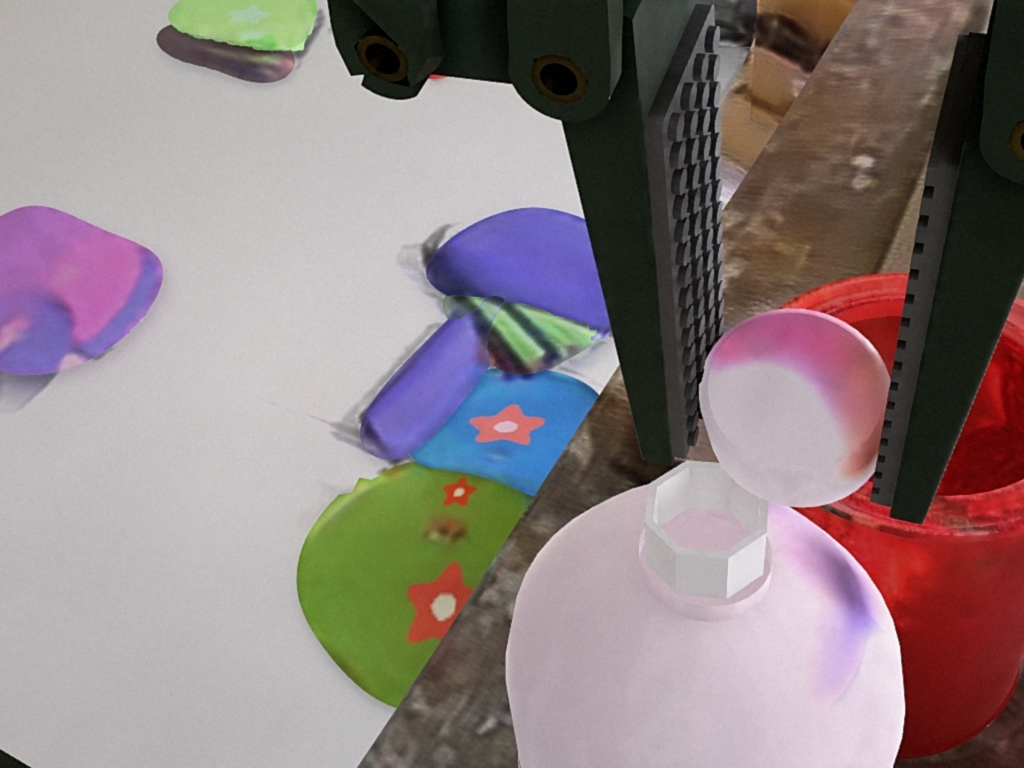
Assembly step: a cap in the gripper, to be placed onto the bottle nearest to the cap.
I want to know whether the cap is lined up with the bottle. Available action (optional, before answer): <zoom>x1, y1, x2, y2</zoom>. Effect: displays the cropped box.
<zoom>574, 290, 1024, 740</zoom>
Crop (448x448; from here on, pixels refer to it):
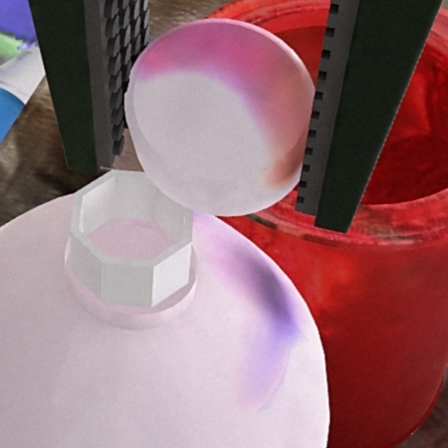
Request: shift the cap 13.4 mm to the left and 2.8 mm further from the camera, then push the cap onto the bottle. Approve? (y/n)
No. Tilt the cap's rear end 5° to the right and 26° further from the camera, pivoting on its leading end. Then make that move, and guide it straight on.
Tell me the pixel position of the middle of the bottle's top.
[132, 216]
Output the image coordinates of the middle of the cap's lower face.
[220, 132]
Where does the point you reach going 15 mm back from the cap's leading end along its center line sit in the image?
[217, 102]
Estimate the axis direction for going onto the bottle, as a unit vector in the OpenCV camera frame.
[0.10, 0.70, 0.71]
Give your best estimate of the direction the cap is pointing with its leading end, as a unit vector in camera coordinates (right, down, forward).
[0.25, 0.32, 0.91]
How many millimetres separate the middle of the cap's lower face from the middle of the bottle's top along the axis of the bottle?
26.7 mm
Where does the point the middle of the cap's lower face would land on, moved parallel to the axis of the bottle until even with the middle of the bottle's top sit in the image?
[209, 236]
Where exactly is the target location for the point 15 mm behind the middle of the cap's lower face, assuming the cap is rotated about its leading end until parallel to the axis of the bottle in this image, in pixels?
[228, 63]
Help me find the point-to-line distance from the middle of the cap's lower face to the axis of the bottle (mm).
13.7 mm
